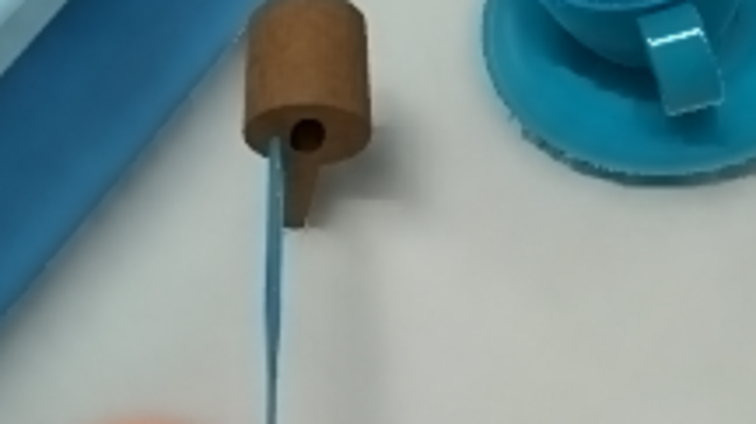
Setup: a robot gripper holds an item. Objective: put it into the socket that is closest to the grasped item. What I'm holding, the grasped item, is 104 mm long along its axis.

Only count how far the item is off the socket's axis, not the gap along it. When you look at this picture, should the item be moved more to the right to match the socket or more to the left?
right
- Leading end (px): (276, 139)
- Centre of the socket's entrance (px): (307, 136)
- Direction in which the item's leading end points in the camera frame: [0.02, -0.81, 0.59]
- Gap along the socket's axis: 2 mm
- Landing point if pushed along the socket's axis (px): (276, 133)
